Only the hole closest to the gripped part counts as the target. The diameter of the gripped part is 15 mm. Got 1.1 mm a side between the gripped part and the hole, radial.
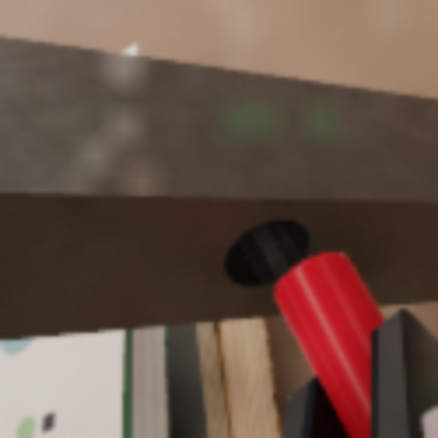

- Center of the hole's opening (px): (268, 253)
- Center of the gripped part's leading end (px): (310, 274)
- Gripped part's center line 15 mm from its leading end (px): (348, 343)
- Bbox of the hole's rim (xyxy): [224, 219, 309, 286]
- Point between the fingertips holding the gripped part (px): (387, 389)
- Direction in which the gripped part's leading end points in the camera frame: [-0.50, -0.77, 0.40]
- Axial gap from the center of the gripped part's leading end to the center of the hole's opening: 11.7 mm
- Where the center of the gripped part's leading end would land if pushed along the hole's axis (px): (284, 231)
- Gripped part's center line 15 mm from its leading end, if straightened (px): (346, 335)
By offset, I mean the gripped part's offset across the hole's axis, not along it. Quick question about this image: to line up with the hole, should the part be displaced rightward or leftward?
It should be displaced leftward.
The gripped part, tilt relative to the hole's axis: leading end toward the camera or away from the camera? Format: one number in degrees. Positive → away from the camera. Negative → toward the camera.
-11
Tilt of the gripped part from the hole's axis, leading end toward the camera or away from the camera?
Toward
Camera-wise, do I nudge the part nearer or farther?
farther
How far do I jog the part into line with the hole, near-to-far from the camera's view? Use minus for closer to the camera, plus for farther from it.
+3.2 mm
